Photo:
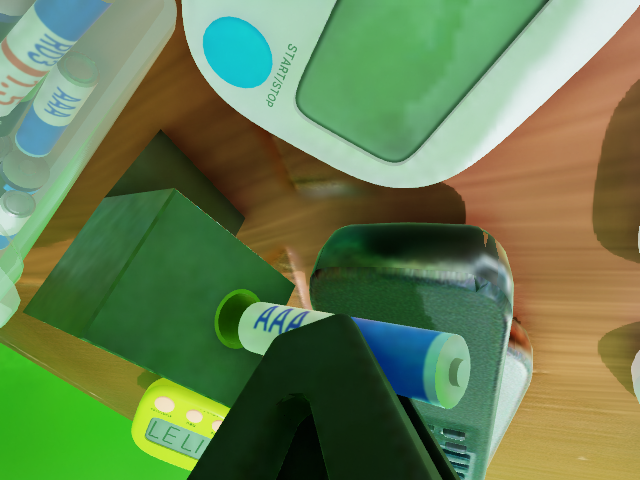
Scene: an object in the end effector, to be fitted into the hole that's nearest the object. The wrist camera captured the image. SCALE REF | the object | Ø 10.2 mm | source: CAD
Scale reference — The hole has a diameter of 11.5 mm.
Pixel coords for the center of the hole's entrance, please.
(240,318)

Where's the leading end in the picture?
(257,326)

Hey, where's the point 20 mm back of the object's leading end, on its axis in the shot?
(328,342)

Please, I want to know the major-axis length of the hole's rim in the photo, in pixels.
52

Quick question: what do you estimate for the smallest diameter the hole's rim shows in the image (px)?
41

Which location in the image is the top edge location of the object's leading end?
(262,302)

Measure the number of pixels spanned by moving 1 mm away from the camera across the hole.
3.5

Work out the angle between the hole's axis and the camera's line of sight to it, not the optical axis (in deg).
37

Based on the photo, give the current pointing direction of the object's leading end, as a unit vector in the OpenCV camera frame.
[-0.73, -0.01, 0.69]

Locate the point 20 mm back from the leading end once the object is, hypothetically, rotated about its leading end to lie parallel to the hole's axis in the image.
(327,342)

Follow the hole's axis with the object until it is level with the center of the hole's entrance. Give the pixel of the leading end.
(229,320)

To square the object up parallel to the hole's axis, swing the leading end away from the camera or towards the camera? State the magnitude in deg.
0°

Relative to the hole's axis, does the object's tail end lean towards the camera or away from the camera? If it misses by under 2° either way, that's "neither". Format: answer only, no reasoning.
neither

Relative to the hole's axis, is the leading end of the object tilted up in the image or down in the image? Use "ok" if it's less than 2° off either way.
ok

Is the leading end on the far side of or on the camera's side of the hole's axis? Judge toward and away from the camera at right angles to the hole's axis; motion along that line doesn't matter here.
Camera's side

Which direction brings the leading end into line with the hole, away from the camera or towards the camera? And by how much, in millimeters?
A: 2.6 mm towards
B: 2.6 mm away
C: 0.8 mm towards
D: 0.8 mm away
B
